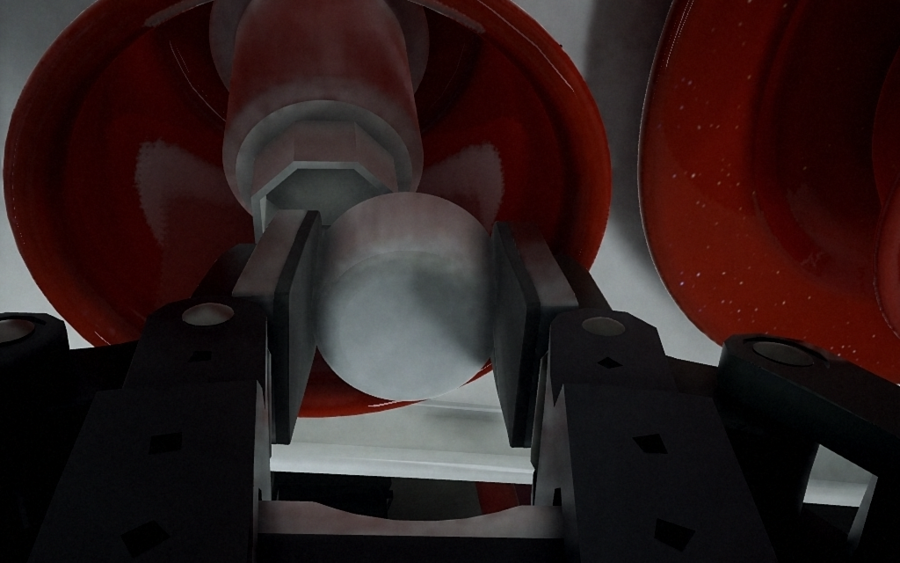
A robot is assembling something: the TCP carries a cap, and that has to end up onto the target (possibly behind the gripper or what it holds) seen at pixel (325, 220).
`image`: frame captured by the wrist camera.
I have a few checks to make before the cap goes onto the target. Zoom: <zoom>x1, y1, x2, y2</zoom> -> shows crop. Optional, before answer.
<zoom>160, 53, 670, 563</zoom>
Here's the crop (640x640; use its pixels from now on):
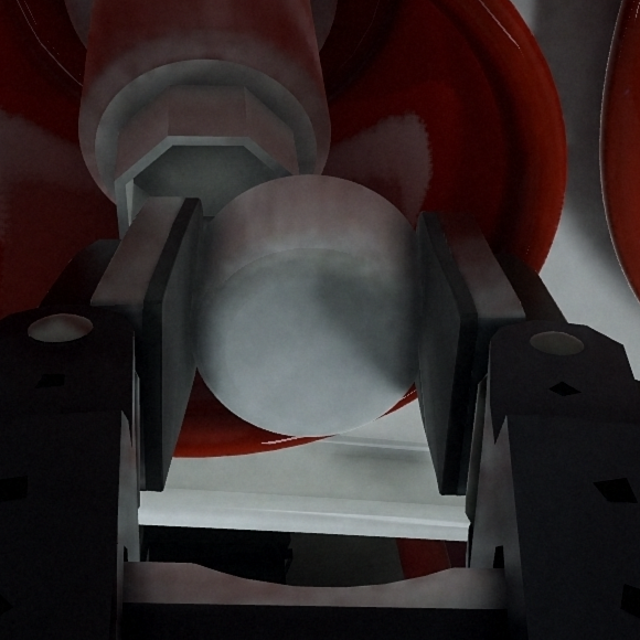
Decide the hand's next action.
Tilt the cap's tail end 5° right and 16° to the far side, pivoting on its leading end. Move the cap 13 mm left and 6 mm to the near side. Then guide it straight on.
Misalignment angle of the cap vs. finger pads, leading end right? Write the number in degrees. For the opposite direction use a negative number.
0
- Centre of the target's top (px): (207, 210)
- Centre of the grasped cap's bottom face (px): (310, 285)
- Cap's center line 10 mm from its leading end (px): (310, 322)
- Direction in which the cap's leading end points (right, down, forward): [-0.05, -0.47, 0.88]
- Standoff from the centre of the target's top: 10 mm
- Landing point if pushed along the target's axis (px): (304, 238)
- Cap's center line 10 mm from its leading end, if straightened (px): (318, 339)
